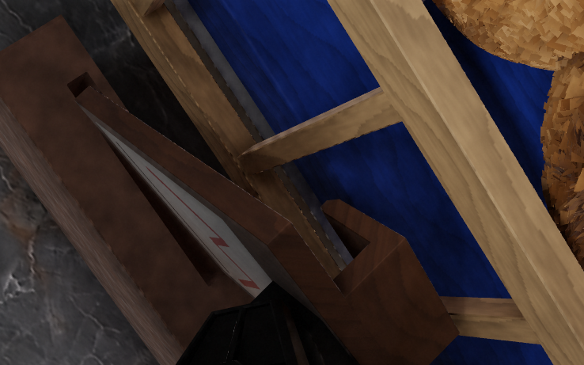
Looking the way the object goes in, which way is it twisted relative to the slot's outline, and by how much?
Counterclockwise, 11°
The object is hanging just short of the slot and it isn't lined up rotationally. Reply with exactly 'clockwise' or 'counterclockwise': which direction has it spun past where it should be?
counterclockwise
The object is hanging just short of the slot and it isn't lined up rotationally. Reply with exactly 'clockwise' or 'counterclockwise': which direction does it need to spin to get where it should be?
clockwise
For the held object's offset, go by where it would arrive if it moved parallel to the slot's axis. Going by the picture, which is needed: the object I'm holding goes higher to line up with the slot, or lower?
higher
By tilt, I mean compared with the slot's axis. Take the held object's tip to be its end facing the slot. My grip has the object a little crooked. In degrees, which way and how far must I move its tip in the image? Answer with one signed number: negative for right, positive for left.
-12°
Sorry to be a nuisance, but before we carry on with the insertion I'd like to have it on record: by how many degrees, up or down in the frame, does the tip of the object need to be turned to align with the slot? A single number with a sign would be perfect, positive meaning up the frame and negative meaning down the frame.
-26°
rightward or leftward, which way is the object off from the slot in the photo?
leftward
